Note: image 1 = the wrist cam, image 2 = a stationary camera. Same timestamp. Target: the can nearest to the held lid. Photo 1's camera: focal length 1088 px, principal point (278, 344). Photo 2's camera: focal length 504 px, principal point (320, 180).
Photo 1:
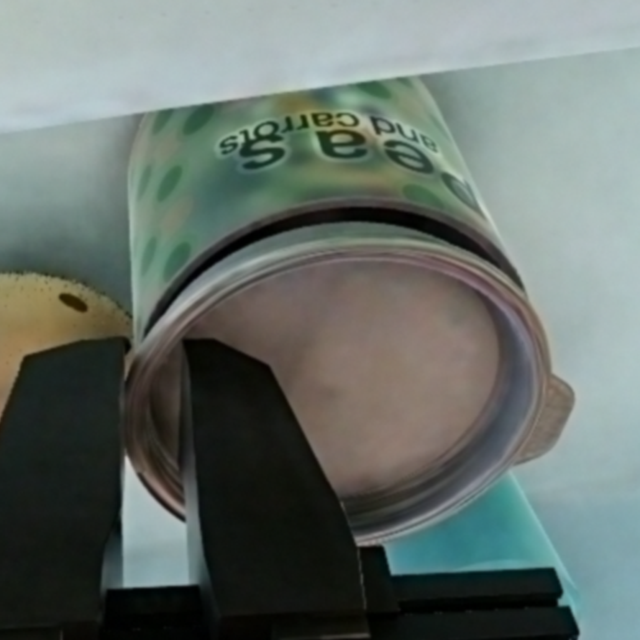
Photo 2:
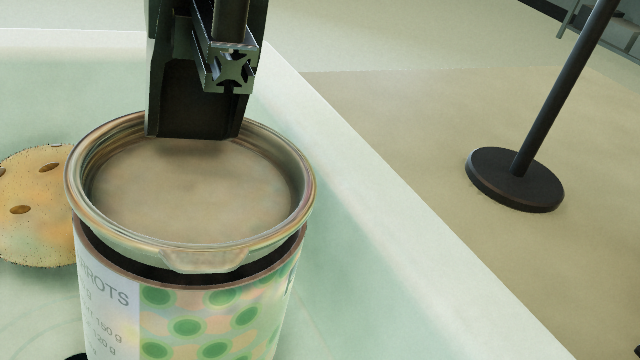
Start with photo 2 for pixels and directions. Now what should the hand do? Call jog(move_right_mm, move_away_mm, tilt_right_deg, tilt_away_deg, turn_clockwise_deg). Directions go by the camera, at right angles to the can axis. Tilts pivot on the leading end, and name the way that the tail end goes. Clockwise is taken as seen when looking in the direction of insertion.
jog(0.3, -1.3, 0, 0, 0)
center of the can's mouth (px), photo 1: (336, 365)
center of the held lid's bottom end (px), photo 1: (330, 376)
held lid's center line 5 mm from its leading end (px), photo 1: (335, 398)
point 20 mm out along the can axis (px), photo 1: (359, 457)
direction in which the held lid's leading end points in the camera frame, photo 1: [-0.12, -0.65, 0.75]
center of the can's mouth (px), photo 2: (196, 203)
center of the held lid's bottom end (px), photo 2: (196, 193)
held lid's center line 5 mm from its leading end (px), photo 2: (197, 179)
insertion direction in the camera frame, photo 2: [-0.21, 0.79, 0.57]
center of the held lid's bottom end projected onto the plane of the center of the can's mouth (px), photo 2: (196, 200)
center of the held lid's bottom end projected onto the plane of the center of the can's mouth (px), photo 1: (328, 366)
